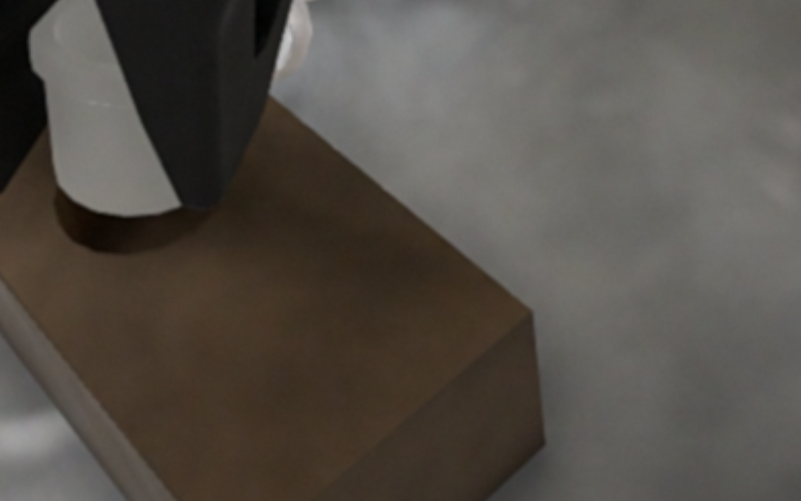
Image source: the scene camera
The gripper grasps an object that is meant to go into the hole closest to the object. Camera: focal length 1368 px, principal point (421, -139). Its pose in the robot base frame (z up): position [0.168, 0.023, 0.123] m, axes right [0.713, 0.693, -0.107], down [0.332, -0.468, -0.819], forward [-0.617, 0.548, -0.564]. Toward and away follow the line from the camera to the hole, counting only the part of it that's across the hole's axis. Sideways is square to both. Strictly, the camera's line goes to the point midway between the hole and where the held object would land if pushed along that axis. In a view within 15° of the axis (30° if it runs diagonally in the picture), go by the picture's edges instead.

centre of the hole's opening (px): (142, 182)
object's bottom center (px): (141, 163)
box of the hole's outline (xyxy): [52, 118, 231, 254]
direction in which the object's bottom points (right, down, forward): [-0.06, 0.91, 0.42]
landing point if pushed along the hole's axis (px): (147, 182)

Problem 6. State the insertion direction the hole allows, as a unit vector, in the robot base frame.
[0.00, 0.00, -1.00]

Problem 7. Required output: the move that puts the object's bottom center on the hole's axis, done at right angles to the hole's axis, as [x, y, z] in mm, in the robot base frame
[-0.3, -0.3, 0.0]

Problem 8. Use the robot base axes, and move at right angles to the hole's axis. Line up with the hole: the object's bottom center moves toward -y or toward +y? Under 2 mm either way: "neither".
neither

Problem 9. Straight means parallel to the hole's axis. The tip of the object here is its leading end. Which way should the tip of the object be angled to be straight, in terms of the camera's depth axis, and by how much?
Away from the camera, 5°

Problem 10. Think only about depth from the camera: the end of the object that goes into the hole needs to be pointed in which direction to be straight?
Away from the camera

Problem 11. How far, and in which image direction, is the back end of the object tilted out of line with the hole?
12° to the right

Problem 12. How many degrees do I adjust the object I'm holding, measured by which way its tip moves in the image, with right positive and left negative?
12°
